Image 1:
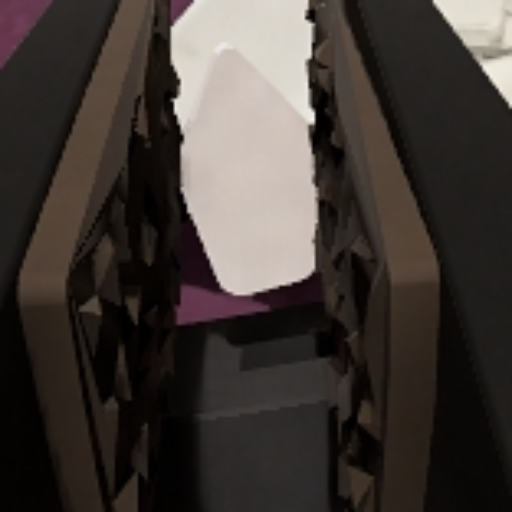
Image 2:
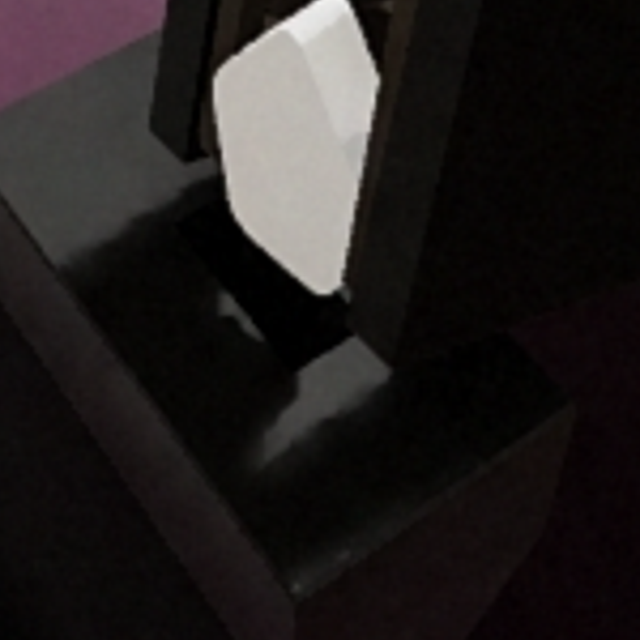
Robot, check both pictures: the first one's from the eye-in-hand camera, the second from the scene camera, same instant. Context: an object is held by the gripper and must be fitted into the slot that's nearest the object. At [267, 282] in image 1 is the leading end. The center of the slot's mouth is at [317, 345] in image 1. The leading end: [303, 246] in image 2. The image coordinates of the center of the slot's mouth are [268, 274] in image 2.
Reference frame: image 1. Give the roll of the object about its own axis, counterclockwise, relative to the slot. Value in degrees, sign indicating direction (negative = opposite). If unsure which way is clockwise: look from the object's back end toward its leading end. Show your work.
Across its leading end, its midline runs from [219, 292] to [315, 272]
Matched to the slot, that would run from [219, 289] to [316, 275]
So it's rolled about 10° counterclockwise
So: 10

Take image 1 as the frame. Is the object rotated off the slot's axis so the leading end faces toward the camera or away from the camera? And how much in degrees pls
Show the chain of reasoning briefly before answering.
If it were straight, the object would be seen about 71° from end-on
It's seen about 71° from end-on
Its back end leans 71 - 71 = 0°
So: 0°

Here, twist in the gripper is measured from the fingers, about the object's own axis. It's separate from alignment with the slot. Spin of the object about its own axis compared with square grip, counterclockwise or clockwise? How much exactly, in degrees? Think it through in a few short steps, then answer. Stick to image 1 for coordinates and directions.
Across its leading end, its midline runs from [219, 292] to [315, 272]
Square in the fingers, that would run from [219, 289] to [316, 275]
So it's rolled about 9° counterclockwise
So: 9° counterclockwise

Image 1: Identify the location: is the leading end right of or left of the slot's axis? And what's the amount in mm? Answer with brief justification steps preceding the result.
Leading end at [267, 282], slot at [317, 345]
Gap along the axis ≈ 6.9 mm
Pushed straight in, it lands at [281, 352]
Its miss has a component of 36.0 px left
Scale that way ≈ 11.07 px/mm
Offset = 36.0 / 11.07 = 3.3 mm
So: 3.3 mm left

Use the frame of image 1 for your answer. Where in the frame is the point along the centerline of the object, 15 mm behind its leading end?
[240, 118]

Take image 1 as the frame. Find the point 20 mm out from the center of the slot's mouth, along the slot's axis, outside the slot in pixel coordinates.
[276, 132]

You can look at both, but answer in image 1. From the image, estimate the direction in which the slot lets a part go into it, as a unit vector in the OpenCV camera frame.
[0.19, 0.98, 0.11]

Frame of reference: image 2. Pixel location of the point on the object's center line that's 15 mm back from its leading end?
[308, 87]

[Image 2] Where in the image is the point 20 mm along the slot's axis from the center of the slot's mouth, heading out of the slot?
[274, 80]

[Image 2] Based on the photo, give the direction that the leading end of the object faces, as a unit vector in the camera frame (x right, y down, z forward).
[0.00, 0.73, 0.68]

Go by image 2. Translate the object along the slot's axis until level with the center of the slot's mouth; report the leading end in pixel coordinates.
[299, 306]

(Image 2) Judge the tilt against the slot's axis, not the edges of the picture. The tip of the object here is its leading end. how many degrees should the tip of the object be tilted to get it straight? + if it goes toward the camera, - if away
-2°

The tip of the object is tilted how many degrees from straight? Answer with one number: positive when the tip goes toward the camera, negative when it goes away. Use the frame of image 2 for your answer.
+2°

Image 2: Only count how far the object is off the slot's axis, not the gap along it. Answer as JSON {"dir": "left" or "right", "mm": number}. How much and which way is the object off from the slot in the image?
{"dir": "right", "mm": 2.2}

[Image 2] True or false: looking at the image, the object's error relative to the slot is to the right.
True
